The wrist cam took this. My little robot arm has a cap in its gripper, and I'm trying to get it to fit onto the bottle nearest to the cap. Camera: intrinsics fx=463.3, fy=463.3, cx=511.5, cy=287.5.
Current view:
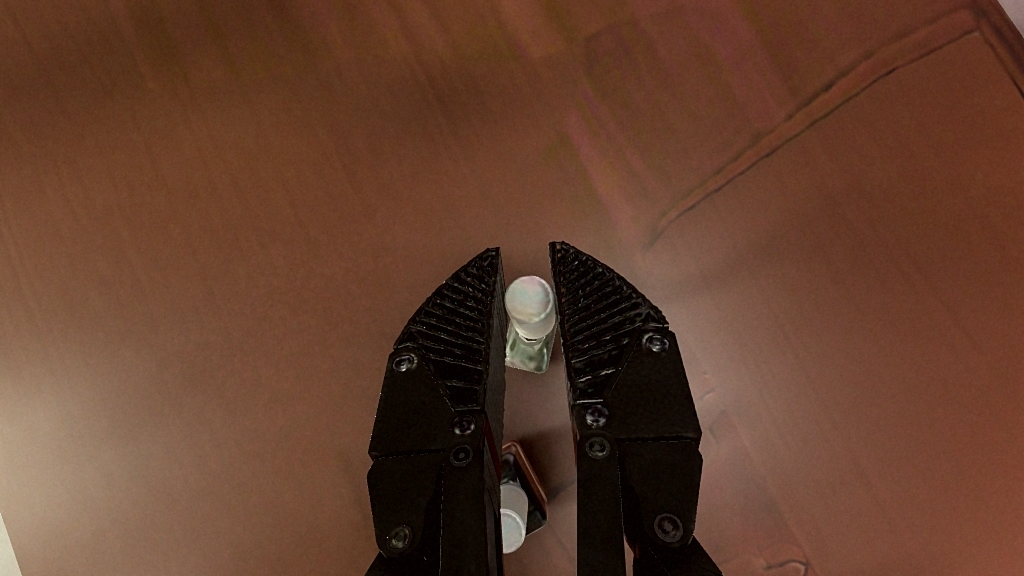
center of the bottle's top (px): (530,330)
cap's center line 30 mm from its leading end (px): (528,298)
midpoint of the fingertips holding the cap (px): (527,274)
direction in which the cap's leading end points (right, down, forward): [0.10, 0.27, 0.96]

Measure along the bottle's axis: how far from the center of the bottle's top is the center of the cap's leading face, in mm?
Can't tell exactly from nearly end-on: about 0 to 15 mm. A look from the side would settle it.
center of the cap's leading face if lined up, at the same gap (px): (529,330)
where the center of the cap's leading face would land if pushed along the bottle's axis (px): (533,318)

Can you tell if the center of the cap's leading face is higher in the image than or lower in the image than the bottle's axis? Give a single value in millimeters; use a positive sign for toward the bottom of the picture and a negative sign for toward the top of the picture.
-4.9

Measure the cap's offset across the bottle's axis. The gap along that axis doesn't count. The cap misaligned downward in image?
No

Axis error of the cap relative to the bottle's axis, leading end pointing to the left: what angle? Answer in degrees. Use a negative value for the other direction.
-2

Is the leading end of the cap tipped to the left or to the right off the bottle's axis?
right

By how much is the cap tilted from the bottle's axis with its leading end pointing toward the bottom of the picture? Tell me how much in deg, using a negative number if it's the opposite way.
10

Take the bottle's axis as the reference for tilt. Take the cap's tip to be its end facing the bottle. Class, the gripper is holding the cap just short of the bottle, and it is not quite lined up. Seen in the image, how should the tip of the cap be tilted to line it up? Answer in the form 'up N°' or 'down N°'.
up 10°
